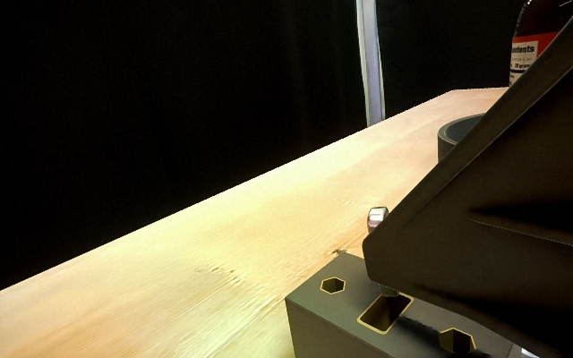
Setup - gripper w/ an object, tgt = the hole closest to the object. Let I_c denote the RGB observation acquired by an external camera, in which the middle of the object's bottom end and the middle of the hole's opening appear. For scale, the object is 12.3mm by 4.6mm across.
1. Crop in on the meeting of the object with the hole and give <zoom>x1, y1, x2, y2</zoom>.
<zoom>250, 138, 470, 358</zoom>
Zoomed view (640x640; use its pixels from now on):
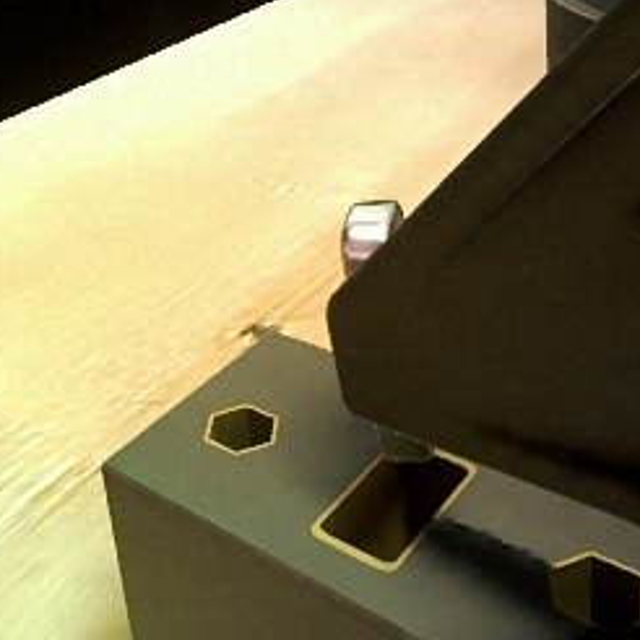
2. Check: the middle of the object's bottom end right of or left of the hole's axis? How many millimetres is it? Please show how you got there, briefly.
Leading end at (414, 442), hole at (395, 498)
Gap along the axis ≈ 2.1 mm
Pushed straight in, it lands at (415, 459)
Its miss has a component of 21.7 px right
Scale that way ≈ 10.35 px/mm
Offset = 21.7 / 10.35 = 2.1 mm
Final answer: Right, 2.1 mm
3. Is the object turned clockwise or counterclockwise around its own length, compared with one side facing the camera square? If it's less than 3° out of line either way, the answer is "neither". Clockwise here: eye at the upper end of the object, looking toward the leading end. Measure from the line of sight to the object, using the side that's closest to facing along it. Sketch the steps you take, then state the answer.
Across its leading end, its midline runs from (391, 441) to (437, 442)
Square to the camera, that would run from (391, 444) to (437, 439)
So it's rolled about 12° clockwise
Final answer: Clockwise
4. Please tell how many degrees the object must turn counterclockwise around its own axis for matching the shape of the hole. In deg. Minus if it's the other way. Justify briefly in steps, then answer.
Across its leading end, its midline runs from (391, 441) to (437, 442)
Matched to the hole, that would run from (394, 436) to (434, 447)
So it's rolled about 24° counterclockwise
Final answer: -24
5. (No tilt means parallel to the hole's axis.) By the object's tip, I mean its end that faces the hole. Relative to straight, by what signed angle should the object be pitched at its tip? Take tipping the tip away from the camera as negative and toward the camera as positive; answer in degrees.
-5°
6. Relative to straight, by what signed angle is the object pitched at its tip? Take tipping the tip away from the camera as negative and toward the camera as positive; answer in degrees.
+5°
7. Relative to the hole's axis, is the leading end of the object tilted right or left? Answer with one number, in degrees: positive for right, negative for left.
7
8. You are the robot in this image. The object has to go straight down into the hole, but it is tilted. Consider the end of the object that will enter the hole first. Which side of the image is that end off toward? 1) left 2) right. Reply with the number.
2
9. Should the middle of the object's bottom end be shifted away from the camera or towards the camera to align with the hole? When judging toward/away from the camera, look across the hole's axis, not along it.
Towards
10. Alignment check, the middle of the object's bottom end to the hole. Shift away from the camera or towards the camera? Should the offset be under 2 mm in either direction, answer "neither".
Towards
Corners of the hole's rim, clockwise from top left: (399, 440), (472, 469), (391, 566), (315, 528)
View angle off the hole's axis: 49°
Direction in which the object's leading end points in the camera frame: [0.24, 0.95, 0.21]
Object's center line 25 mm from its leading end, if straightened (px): (402, 223)
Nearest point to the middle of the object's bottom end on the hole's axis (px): (394, 480)
